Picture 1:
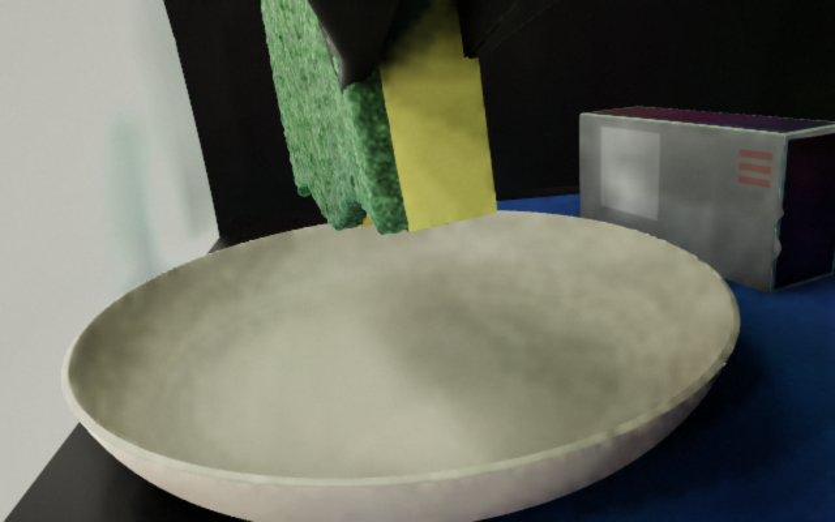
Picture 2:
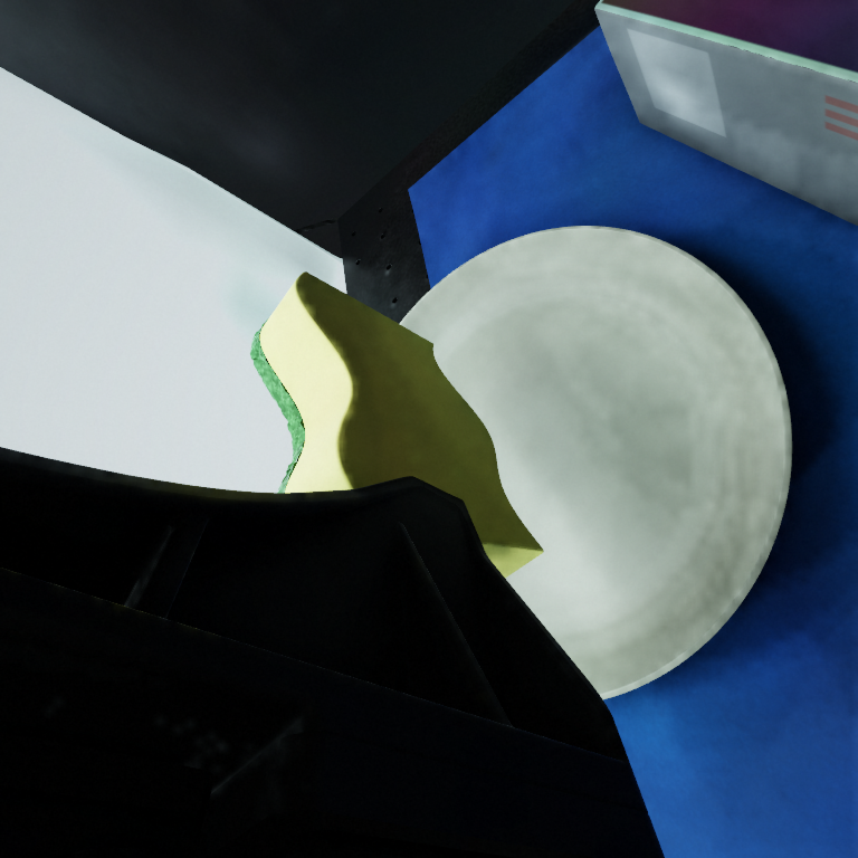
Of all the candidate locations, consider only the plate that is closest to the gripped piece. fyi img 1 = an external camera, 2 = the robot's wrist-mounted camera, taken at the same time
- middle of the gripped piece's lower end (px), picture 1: (380, 221)
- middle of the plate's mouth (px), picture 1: (399, 290)
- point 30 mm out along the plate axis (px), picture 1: (390, 200)
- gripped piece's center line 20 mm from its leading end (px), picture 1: (368, 154)
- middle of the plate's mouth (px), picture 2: (499, 442)
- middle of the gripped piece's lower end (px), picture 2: (462, 453)
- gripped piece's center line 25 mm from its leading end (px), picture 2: (415, 437)
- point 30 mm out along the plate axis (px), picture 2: (459, 426)
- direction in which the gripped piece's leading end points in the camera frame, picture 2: [0.69, 0.26, 0.67]
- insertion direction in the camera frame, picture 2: [0.62, 0.23, 0.75]
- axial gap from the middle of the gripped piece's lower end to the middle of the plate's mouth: 25.9 mm
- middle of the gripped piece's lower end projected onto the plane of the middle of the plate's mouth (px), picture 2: (496, 465)
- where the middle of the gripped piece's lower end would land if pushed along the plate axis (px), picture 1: (388, 302)
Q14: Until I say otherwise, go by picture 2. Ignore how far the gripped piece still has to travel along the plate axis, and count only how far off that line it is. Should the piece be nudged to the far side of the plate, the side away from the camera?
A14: Yes
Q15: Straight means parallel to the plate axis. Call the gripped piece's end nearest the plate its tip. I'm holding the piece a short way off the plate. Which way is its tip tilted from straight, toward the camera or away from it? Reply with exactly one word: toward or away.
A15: toward
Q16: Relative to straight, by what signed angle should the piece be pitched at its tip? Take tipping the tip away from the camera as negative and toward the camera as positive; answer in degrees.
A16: -6.6°
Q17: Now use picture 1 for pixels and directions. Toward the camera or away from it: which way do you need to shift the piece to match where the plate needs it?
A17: Away
